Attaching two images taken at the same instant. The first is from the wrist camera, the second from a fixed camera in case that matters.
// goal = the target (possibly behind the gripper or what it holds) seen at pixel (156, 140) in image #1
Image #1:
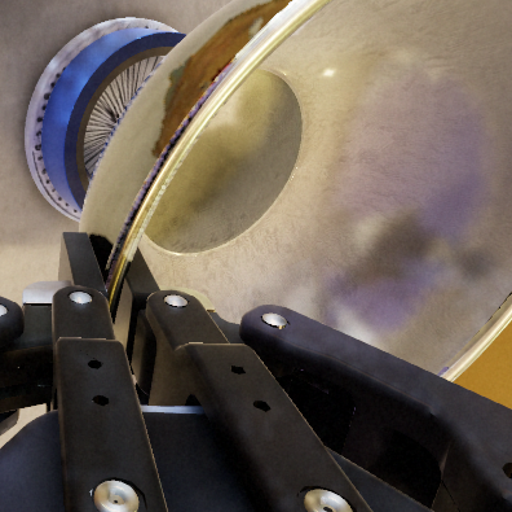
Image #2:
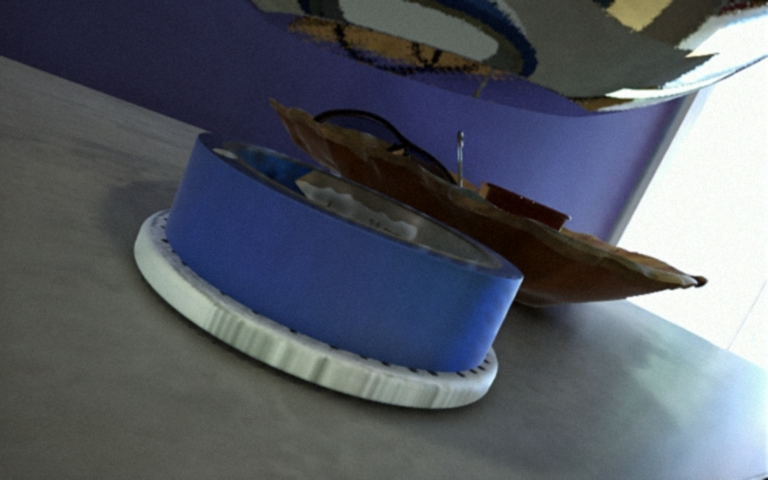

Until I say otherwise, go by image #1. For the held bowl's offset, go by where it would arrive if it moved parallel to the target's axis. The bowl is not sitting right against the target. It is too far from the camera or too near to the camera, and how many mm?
Too far from the camera, by 4.6 mm.

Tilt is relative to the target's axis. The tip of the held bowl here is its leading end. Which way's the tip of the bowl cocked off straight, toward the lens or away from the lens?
Toward

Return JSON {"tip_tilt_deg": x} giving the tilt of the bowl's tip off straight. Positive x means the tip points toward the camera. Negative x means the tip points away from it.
{"tip_tilt_deg": 3}

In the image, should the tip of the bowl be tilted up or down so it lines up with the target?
down
